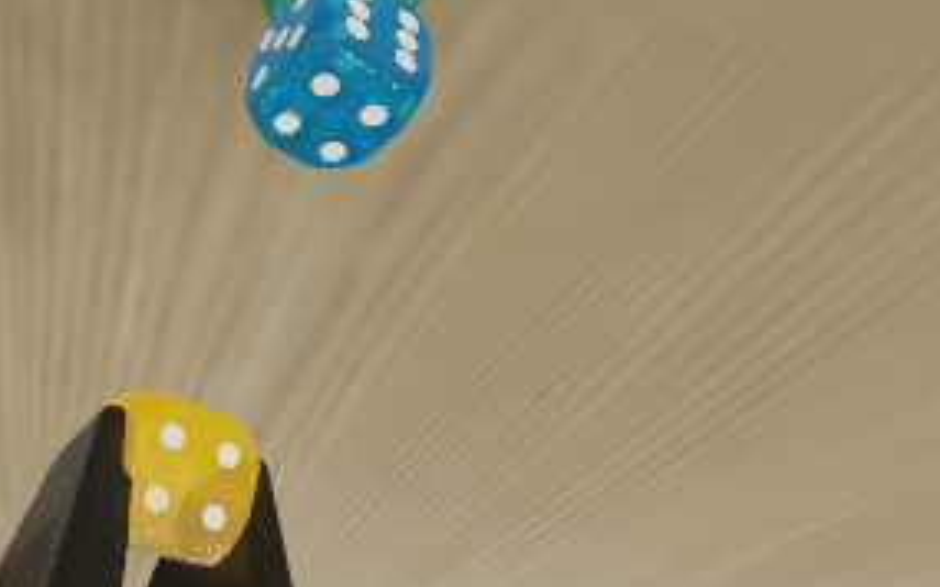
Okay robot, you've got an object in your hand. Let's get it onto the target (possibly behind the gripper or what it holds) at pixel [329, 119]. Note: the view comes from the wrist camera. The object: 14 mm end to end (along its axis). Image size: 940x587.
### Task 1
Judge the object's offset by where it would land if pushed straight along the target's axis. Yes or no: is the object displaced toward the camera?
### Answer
No
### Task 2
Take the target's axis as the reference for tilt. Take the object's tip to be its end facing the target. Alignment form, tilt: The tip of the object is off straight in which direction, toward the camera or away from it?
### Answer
The tip is off straight by 15° toward the camera.
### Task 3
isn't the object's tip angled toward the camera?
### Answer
yes
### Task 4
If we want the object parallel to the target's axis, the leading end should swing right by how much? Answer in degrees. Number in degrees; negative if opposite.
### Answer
-3
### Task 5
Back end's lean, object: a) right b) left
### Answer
b
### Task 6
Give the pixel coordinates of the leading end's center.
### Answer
[178, 412]
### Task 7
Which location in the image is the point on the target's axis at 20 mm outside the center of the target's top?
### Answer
[307, 276]
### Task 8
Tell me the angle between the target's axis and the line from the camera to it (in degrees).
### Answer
41
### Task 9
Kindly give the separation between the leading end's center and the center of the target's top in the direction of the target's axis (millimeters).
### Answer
28
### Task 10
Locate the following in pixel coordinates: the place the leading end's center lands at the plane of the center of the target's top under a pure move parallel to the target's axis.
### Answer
[222, 209]
